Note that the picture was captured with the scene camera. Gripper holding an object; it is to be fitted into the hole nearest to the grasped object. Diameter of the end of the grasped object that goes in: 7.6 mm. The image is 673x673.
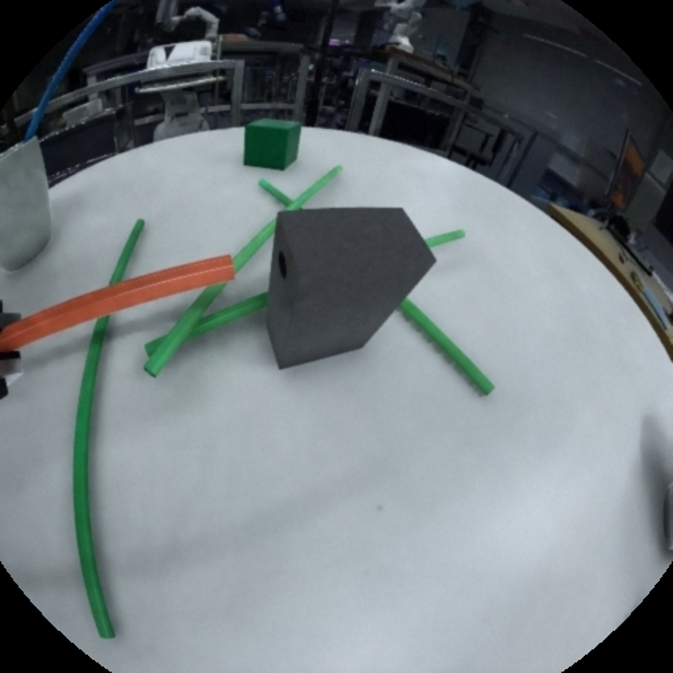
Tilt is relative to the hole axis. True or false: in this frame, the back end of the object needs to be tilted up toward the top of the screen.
True
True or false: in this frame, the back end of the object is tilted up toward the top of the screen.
False
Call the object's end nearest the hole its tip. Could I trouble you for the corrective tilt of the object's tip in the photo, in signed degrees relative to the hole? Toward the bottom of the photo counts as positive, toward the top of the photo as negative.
+2°
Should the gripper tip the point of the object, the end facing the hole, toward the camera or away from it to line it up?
Toward the camera
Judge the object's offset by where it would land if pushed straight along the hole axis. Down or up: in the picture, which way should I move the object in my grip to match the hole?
down
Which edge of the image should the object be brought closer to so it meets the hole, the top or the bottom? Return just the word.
bottom
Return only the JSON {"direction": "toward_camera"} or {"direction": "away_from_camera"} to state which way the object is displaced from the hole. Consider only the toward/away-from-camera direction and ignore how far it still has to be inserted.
{"direction": "away_from_camera"}
